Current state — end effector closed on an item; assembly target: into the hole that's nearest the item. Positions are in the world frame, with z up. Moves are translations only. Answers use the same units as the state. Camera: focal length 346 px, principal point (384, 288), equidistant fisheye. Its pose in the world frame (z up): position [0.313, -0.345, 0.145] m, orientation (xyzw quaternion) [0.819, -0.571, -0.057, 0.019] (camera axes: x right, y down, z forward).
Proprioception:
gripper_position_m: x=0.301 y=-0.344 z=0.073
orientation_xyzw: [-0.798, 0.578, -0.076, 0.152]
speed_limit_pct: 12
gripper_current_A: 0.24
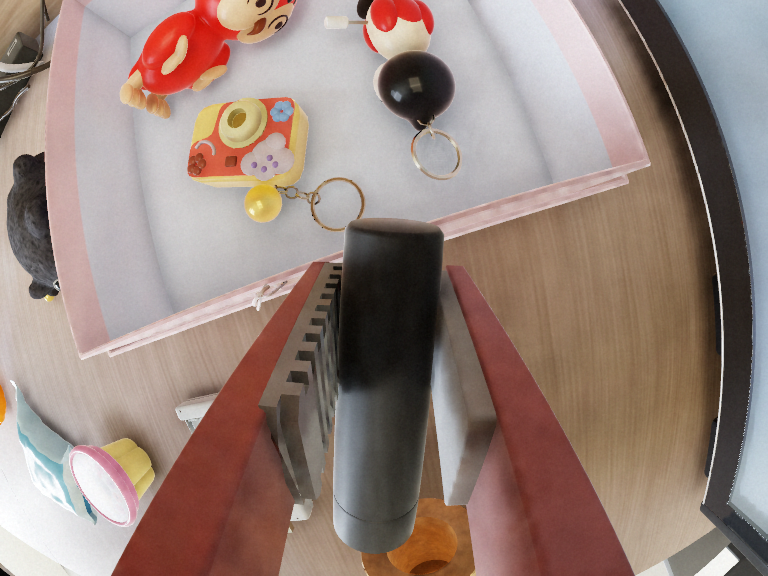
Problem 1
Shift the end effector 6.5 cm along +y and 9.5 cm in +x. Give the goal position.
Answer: x=0.396 y=-0.279 z=0.073
